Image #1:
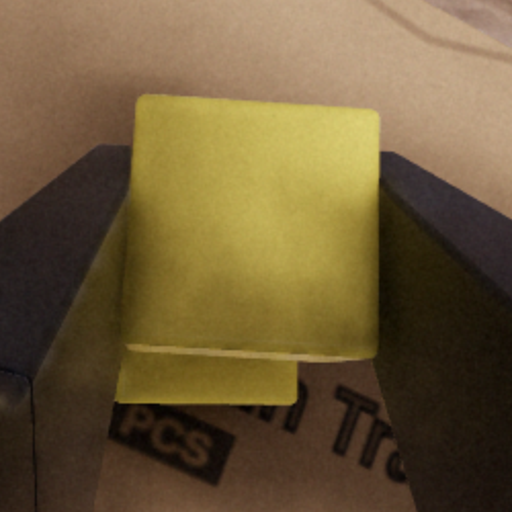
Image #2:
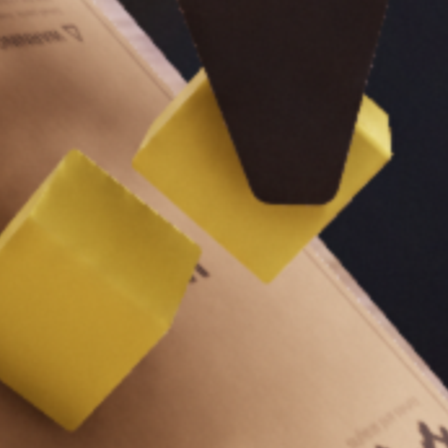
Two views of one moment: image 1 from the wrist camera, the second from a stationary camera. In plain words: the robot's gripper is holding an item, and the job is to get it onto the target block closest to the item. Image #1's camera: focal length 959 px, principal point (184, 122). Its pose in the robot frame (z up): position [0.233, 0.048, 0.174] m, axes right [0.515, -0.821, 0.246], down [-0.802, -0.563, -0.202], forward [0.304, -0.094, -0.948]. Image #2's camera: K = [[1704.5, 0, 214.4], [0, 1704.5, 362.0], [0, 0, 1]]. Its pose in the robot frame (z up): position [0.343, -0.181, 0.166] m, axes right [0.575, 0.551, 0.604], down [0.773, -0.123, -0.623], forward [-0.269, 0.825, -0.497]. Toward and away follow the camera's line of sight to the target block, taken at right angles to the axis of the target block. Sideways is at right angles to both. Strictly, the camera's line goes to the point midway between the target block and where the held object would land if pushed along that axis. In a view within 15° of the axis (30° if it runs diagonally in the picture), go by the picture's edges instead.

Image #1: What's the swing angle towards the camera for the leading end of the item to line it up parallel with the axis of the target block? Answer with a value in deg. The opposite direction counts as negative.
12
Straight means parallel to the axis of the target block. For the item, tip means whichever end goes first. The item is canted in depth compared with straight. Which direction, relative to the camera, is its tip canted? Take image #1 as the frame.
Away from the camera
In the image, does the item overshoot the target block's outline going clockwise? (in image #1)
Yes.
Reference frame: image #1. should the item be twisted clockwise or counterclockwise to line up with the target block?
counterclockwise
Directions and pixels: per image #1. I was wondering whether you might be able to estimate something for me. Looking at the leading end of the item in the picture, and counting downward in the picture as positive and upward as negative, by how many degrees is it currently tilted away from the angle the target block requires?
+5°
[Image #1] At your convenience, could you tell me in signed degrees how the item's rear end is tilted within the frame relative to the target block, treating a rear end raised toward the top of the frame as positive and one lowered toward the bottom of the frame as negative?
+5°
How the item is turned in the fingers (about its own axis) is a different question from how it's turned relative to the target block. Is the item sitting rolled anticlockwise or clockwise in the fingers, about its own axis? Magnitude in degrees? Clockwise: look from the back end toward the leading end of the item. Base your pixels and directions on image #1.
clockwise, 2 deg
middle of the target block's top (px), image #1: (211, 307)
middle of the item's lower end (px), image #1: (233, 252)
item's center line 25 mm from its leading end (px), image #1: (254, 221)
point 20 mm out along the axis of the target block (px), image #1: (258, 303)
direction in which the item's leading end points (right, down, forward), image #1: [-0.04, 0.26, 0.97]
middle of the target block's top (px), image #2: (121, 232)
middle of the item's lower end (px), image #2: (205, 204)
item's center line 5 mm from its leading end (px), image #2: (228, 179)
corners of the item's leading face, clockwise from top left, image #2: (148, 127), (274, 239), (266, 288), (127, 165)
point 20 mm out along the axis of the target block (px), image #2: (204, 138)
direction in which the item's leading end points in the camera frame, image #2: [-0.66, 0.69, 0.30]
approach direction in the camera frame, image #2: [-0.60, 0.62, 0.50]
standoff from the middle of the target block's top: 12 mm
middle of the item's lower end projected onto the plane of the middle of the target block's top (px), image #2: (157, 258)
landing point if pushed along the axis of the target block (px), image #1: (207, 258)
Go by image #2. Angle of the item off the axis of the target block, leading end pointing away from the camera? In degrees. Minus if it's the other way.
-12
